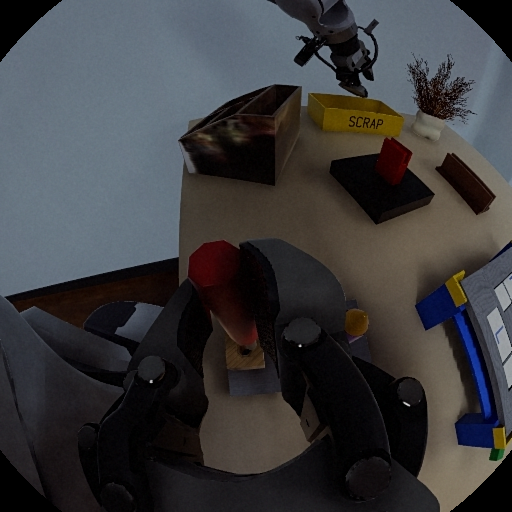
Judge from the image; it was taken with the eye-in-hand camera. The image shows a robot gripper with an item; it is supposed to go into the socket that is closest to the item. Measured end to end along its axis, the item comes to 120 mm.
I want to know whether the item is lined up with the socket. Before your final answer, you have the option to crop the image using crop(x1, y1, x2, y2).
crop(200, 310, 300, 410)
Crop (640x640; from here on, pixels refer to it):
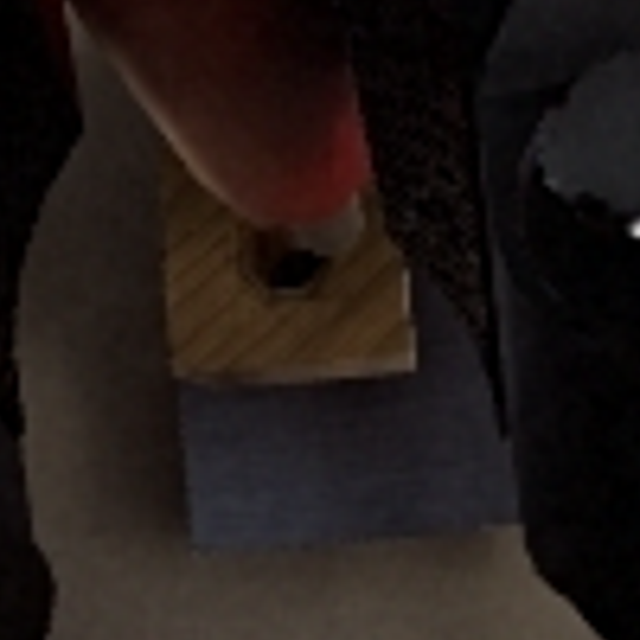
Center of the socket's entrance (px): [280, 250]
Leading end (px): [329, 224]
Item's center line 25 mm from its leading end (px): [306, 175]
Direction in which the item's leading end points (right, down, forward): [0.08, 0.58, 0.81]
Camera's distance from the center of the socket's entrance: 18.3 cm
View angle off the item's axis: 14 deg

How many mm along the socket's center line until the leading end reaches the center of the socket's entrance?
Hard to tell when looking along the axis: probably 0 to 12 mm. A side view would settle it.
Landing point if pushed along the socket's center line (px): [330, 226]

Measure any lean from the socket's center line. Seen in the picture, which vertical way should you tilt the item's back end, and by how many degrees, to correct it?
Down, 3°

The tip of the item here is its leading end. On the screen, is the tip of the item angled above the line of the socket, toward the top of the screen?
No

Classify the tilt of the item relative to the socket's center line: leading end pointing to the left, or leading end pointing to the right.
Right

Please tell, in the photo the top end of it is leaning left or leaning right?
left

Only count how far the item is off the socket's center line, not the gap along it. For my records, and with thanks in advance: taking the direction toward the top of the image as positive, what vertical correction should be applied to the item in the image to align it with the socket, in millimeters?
-3.1 mm

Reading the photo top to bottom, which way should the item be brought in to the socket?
Toward the bottom
